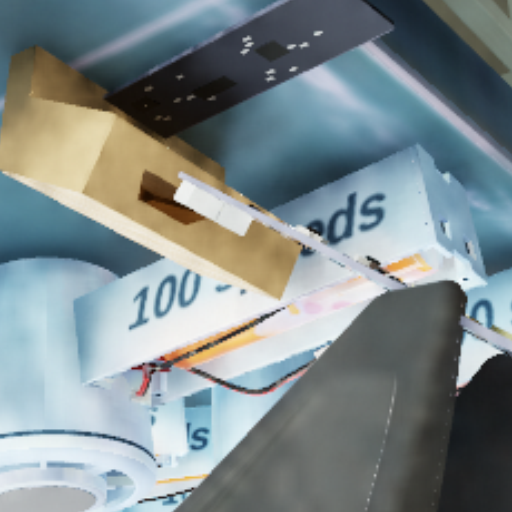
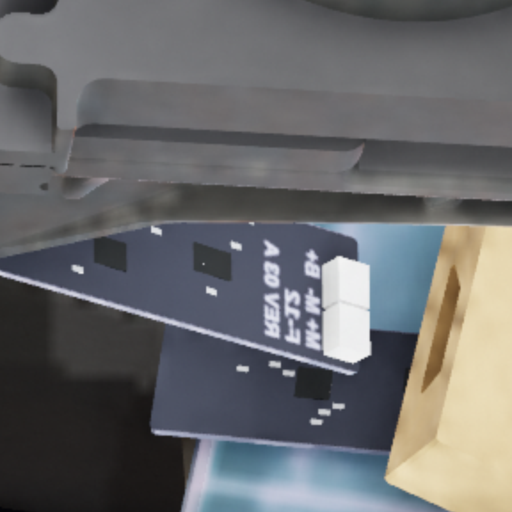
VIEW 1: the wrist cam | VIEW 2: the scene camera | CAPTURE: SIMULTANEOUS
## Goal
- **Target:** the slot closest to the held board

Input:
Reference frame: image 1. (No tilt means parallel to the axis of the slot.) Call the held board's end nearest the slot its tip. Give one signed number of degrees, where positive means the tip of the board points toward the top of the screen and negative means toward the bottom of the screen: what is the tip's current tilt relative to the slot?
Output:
6.9
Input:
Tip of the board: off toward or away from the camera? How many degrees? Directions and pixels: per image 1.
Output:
Away, 16.6°
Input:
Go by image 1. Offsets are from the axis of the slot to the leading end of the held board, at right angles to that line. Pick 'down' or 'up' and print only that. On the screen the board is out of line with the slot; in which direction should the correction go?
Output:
down
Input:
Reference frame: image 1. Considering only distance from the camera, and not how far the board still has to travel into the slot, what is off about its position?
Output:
It is too close to the camera
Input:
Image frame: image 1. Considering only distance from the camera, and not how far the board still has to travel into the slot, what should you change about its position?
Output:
Move it farther from the camera
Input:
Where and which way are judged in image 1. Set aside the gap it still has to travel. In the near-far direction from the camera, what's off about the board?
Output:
It's too near the camera.
